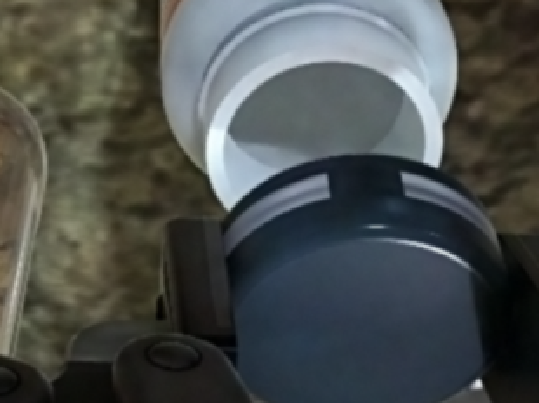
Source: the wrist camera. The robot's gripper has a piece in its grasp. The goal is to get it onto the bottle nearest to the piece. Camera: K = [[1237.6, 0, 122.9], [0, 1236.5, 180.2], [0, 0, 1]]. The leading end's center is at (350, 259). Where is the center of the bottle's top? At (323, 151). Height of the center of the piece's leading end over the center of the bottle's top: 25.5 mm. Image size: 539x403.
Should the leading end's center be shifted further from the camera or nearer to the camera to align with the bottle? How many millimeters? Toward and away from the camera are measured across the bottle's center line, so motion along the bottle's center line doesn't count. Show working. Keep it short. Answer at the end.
Leading end at (350, 259), bottle at (323, 151)
Gap along the axis ≈ 25.5 mm
Pushed straight on, it lands at (329, 164)
Its miss has a component of 14.0 px further from the camera
Scale that way ≈ 5.52 px/mm
Offset = 14.0 / 5.52 = 2.5 mm
So: Nearer, 2.5 mm

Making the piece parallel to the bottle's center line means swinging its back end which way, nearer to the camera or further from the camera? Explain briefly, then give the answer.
If it were straight, the piece would be seen about 36° from end-on
It's seen about 45° from end-on
Its back end leans 45 - 36 = 9° further from the camera, so its leading end points nearer to the camera
So: Nearer

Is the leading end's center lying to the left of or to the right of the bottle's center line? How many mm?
Right, 0.5 mm
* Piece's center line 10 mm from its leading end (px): (358, 313)
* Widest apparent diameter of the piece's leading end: 286 px
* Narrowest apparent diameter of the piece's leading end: 199 px
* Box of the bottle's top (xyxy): [206, 45, 442, 248]
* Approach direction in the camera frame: [0.03, -0.52, 0.85]
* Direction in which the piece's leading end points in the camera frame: [0.03, -0.66, 0.75]
